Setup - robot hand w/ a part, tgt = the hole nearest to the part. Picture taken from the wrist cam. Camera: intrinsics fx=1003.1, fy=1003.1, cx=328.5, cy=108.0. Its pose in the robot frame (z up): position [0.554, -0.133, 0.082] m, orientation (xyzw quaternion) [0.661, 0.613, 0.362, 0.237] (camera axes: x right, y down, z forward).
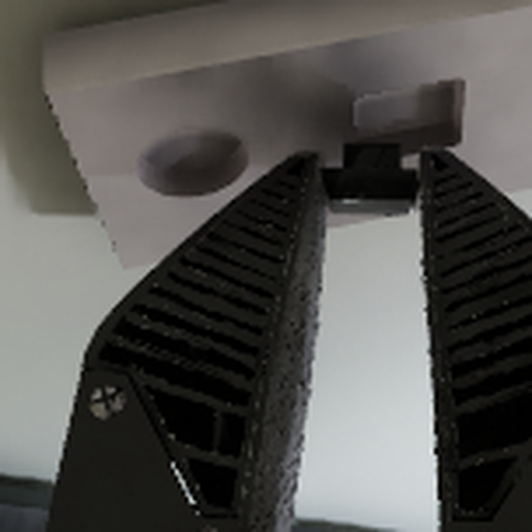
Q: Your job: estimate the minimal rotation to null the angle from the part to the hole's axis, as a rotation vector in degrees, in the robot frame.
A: [-11, -22, 0]

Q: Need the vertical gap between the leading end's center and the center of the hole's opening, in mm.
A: 4.3

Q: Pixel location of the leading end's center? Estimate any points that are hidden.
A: [371, 150]

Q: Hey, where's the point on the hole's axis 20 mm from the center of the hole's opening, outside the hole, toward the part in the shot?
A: [438, 215]

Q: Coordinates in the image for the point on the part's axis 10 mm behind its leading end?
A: [371, 206]

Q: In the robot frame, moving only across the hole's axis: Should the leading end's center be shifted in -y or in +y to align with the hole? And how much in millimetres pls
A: 7.9 mm +y

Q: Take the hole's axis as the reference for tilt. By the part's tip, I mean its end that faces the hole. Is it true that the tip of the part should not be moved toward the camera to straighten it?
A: Yes

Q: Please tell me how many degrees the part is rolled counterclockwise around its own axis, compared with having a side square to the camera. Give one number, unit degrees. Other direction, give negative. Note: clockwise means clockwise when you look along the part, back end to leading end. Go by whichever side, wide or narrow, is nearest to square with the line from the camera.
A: -1

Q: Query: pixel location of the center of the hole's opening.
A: [409, 123]

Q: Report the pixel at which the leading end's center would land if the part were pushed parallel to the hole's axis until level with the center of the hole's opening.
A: [366, 131]

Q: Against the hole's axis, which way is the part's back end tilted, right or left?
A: Left

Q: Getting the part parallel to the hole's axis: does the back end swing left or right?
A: Right

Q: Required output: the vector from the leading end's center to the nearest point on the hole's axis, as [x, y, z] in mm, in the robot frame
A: [-0.7, 7.9, 0.0]

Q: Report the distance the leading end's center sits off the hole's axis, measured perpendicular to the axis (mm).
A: 7.9
